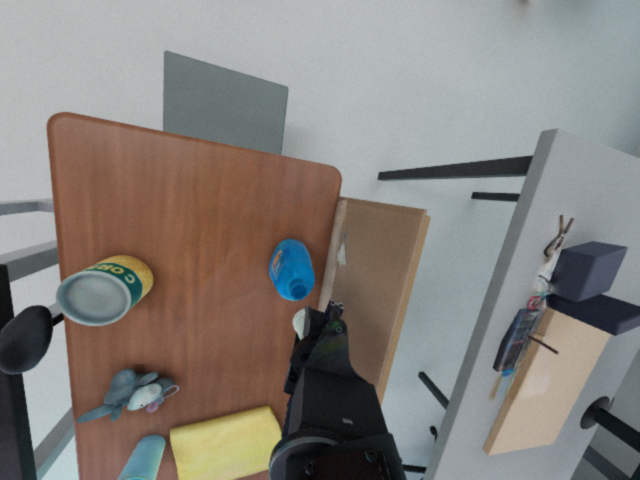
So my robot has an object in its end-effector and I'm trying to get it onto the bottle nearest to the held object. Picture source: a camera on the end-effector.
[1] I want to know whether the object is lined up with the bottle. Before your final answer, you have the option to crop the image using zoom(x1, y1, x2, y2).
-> zoom(250, 250, 350, 350)
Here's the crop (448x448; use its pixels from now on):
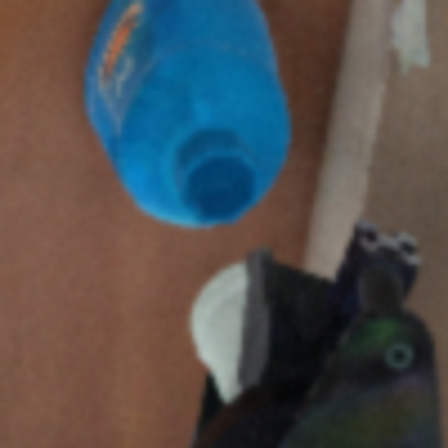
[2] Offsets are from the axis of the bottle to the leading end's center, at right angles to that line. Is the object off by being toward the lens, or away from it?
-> Away from the lens, 13.4 mm.
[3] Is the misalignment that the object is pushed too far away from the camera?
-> Yes
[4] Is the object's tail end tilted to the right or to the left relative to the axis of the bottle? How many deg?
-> right, 1°
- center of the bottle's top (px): (221, 186)
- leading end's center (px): (250, 309)
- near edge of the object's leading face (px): (233, 262)
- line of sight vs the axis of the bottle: 29°
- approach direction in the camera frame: [-0.25, -0.24, 0.94]
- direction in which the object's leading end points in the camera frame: [-0.28, -0.30, 0.91]
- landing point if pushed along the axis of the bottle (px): (226, 237)
